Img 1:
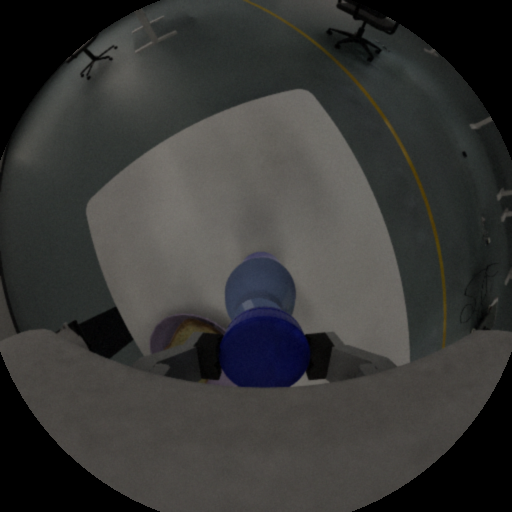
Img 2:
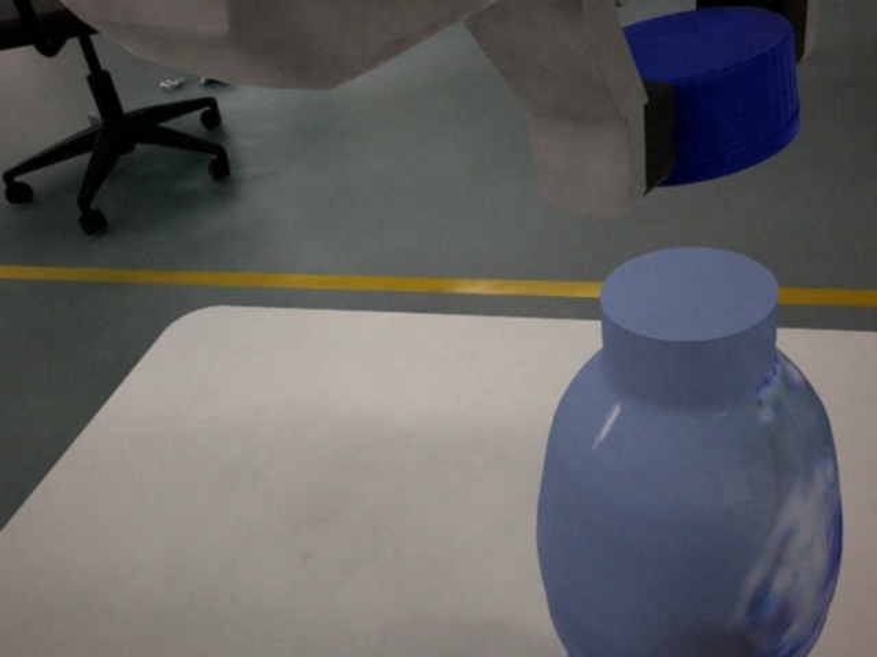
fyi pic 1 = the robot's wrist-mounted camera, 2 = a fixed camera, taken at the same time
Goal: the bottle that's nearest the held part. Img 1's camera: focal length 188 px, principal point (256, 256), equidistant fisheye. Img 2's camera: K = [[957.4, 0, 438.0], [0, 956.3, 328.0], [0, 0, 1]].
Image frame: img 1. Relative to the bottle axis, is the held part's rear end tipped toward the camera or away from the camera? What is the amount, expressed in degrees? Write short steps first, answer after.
Leading end at (264, 343)
10 mm back along its center line: (264, 352)
If it were straight, that would be at (264, 354)
The difference has a component of 2.3 px toward the camera
At about 1.73 px/mm, that's 2.3 / 1.73 = 1.3 mm
Its rear end leans asin(1.3 / 10) = 7° that way, so its leading end points away from the camera
Final answer: 7° toward

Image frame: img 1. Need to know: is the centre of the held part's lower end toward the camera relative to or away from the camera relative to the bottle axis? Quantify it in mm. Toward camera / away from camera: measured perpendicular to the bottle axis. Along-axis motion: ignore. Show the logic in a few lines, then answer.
Img 1: leading end at (264, 343), bottle at (259, 322)
Img 2: leading end at (684, 138), bottle at (687, 290)
Let g be the gap along the axis, d the offset away from img 1's camera, and s the offset to the right in img 1
s ≈ 2.3 mm
In img 1 it looks 11.4 mm out along the axis: 0.41 g + 0.91 d - 0.02 s = 11.4
In img 2 it looks 28.0 mm out along the axis: 0.82 g - 0.26 d + 0.5 s = 28.0
Solving: g = 32.1 mm, d = -1.9 mm
Final answer: 1.9 mm toward

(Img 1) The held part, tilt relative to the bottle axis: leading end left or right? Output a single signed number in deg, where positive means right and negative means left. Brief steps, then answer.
Leading end at (264, 343)
10 mm back along its center line: (264, 352)
If it were straight, that would be at (264, 354)
The difference has a component of 0.3 px left
At about 2.18 px/mm, that's 0.3 / 2.18 = 0.1 mm
Its rear end leans asin(0.1 / 10) = 1° that way, so its leading end points right
Final answer: +1

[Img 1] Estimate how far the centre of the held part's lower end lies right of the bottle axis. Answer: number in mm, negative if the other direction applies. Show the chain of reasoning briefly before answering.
Leading end at (264, 343), bottle at (259, 322)
Gap along the axis ≈ 32.0 mm
Pushed straight on, it lands at (263, 319)
Its miss has a component of 3.5 px right
Scale that way ≈ 1.5 px/mm
Offset = 3.5 / 1.5 = 2.3 mm
Final answer: +2.3

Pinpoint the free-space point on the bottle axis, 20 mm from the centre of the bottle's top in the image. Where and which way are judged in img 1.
(259, 336)

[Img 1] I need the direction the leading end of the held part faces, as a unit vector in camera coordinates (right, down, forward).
[0.04, 0.06, 1.00]

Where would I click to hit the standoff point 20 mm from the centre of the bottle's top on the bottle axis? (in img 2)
(687, 203)

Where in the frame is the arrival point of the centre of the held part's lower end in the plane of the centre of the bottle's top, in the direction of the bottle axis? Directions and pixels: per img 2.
(684, 282)

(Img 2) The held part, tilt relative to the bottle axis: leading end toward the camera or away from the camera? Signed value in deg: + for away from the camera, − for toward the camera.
-3

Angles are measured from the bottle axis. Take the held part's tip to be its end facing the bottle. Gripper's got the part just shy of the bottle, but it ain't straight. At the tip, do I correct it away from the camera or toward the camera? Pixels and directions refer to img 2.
Away
